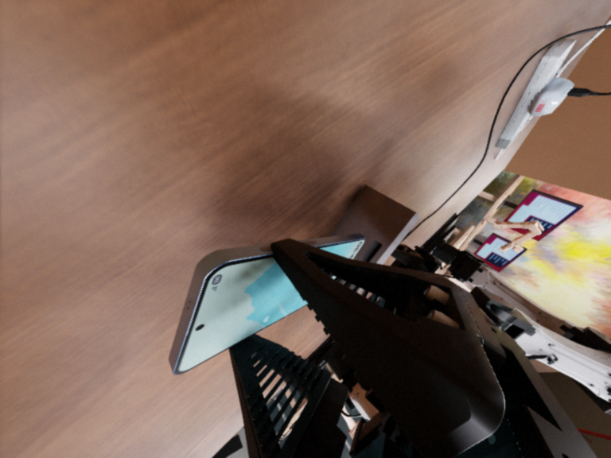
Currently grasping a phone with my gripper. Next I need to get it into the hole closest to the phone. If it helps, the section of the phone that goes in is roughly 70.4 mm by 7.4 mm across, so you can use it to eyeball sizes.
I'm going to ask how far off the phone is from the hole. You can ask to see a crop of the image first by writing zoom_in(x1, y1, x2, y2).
zoom_in(160, 80, 460, 380)
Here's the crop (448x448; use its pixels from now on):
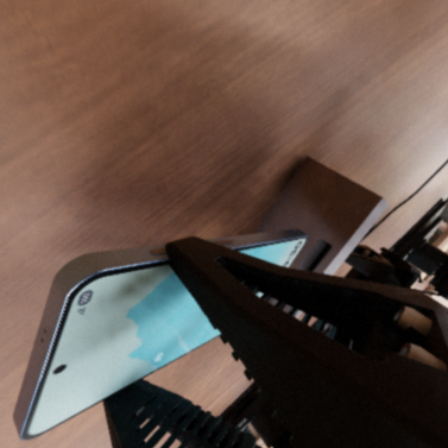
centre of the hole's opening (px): [295, 281]
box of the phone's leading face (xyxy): [251, 232, 308, 311]
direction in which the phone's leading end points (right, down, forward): [0.61, -0.02, 0.79]
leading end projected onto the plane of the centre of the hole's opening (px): [294, 275]
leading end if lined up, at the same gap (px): [279, 281]

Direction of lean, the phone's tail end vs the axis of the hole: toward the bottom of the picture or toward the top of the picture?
down

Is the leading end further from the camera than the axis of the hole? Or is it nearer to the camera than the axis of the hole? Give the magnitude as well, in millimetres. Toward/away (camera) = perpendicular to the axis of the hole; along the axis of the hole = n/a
further, 1 mm

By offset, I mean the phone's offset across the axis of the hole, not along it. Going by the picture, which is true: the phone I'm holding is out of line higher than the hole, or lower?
higher

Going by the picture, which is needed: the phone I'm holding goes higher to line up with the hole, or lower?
lower
